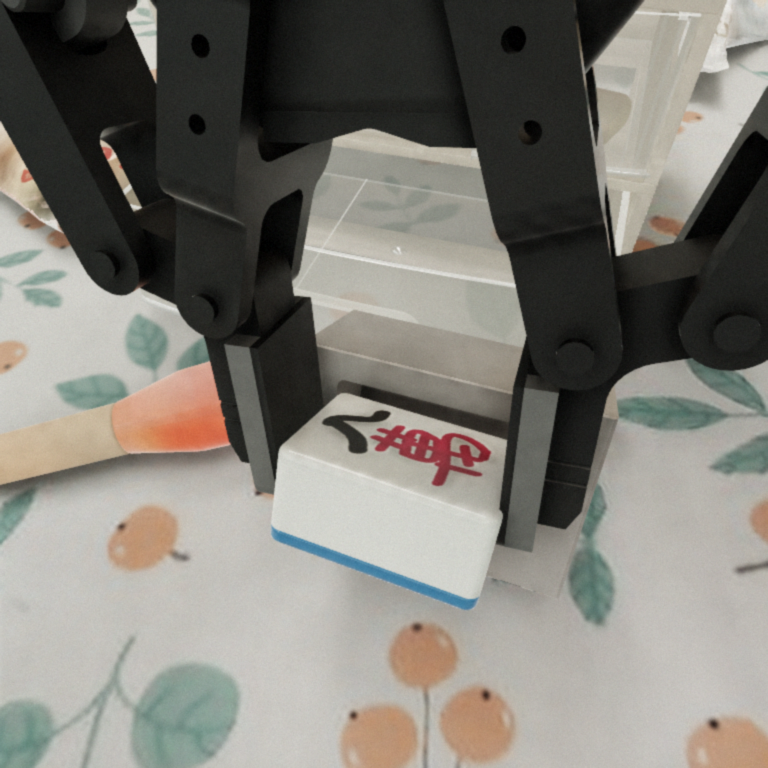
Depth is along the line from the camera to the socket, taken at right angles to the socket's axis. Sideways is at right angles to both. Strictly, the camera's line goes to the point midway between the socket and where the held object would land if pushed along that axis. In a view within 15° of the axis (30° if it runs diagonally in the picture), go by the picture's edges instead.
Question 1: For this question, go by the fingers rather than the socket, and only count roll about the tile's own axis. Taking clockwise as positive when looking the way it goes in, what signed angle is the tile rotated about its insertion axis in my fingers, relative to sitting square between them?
7°
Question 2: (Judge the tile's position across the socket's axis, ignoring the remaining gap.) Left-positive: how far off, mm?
-1 mm
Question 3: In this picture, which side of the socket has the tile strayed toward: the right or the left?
It has strayed toward the right.
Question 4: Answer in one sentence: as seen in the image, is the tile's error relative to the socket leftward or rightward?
Its error is rightward.
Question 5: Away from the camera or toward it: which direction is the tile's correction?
Toward the camera.
